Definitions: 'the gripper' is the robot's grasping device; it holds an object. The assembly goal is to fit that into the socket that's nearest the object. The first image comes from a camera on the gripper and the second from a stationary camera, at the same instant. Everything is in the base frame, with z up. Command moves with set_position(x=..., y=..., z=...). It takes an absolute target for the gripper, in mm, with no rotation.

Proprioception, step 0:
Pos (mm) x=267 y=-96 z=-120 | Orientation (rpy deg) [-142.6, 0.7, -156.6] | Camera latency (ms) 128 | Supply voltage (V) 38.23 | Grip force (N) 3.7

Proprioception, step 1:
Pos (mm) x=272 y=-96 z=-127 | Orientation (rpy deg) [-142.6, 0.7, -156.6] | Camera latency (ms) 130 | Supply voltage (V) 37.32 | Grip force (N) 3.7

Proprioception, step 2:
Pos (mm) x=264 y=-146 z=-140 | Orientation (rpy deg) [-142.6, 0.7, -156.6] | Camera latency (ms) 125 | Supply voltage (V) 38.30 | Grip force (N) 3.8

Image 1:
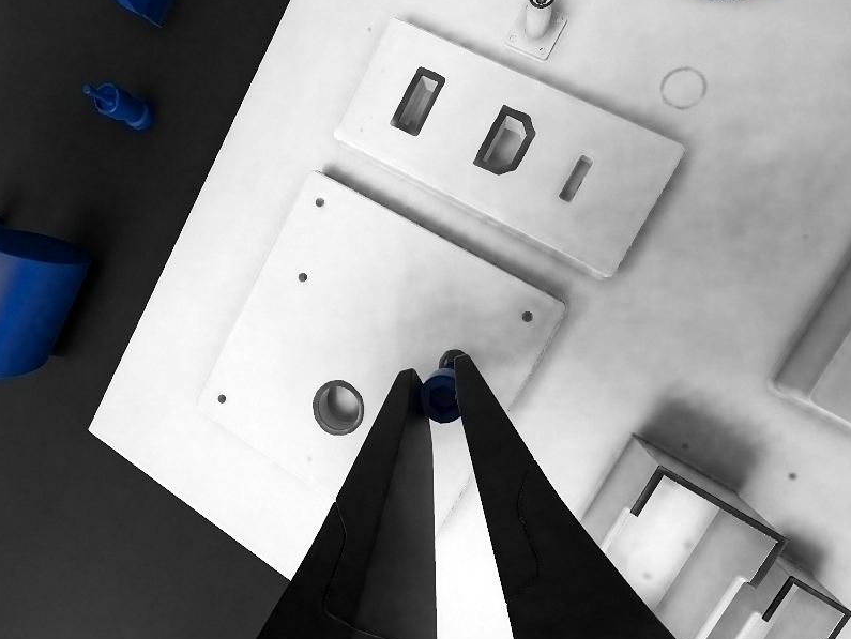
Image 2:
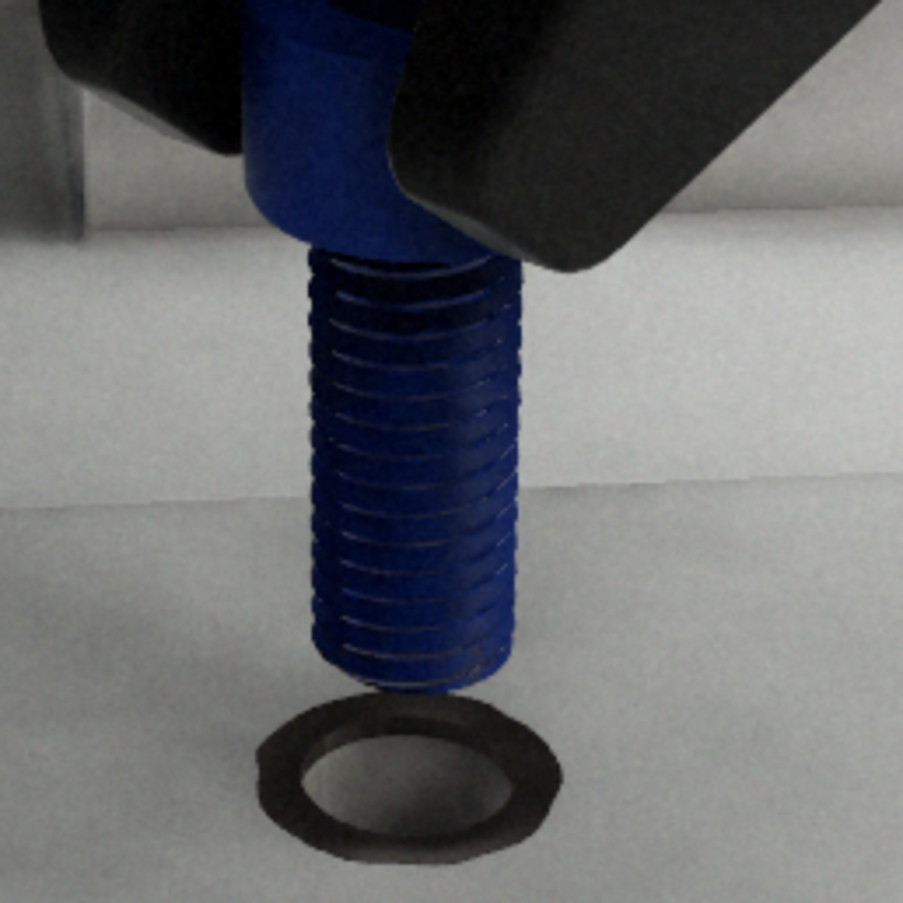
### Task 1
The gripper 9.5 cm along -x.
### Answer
set_position(x=169, y=-146, z=-140)
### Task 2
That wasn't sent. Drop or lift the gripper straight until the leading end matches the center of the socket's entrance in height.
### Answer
set_position(x=264, y=-146, z=-146)
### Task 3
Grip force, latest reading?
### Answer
3.8 N
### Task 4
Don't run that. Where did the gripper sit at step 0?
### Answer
x=267 y=-96 z=-120
